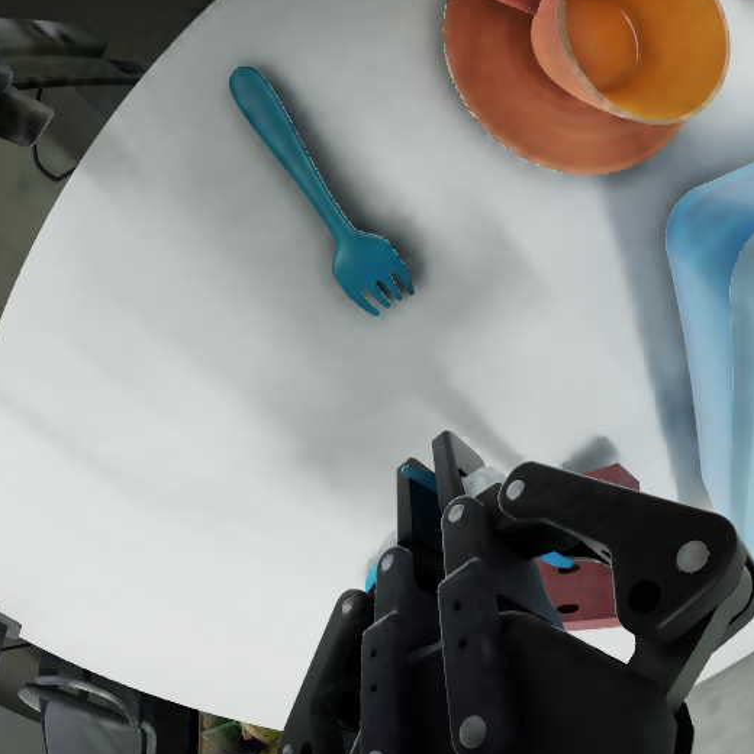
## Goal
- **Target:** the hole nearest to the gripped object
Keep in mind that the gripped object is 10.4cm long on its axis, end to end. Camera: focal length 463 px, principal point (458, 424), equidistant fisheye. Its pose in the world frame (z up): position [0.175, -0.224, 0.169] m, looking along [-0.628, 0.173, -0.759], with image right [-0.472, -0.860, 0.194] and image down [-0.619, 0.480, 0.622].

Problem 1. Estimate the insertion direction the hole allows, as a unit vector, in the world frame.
[-0.96, -0.28, 0.00]

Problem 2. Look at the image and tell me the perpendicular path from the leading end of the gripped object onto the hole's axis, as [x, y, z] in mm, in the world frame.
[-1.2, 4.2, -3.9]

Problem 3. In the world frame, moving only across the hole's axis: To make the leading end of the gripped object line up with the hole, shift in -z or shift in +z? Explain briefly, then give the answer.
Move down in the image ≈ 1.2 mm, along [-0.23, 0.77, 0.60]
Move away from the camera ≈ 5.7 mm, along [-0.17, 0.57, -0.80]
z: 1.2 × 0.6 + 5.7 × -0.8 = -3.8 mm
Answer: -z

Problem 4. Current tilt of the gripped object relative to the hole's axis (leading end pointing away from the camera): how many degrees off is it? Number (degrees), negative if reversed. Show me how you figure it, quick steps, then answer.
Leading end at (567, 565)
50 mm back along its center line: (509, 528)
If it were straight, that would be at (499, 534)
The difference has a component of 5.8 px towards the camera
At about 1.81 px/mm, that's 5.8 / 1.81 = 3.2 mm
Its rear end leans asin(3.2 / 50) = 4° that way, so its leading end points away from the camera
Answer: 4

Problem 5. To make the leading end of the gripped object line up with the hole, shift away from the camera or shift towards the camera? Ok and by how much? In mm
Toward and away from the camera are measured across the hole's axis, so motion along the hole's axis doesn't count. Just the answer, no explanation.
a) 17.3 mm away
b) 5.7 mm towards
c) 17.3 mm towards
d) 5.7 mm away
d

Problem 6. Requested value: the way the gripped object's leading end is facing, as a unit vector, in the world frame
[-0.98, -0.19, -0.01]

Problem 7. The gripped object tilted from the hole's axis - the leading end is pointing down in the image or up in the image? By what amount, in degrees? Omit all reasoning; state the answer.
down, 4°

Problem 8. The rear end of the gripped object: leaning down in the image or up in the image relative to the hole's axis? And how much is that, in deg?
up, 4°

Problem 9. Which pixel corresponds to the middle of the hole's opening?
(568, 568)

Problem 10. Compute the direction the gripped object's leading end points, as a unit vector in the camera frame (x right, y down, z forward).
[0.63, 0.51, 0.59]

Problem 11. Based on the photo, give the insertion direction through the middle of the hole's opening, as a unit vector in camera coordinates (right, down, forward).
[0.70, 0.46, 0.55]

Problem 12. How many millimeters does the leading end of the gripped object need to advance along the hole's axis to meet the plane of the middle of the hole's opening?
9.8 mm

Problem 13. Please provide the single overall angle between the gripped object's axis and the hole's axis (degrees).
5°
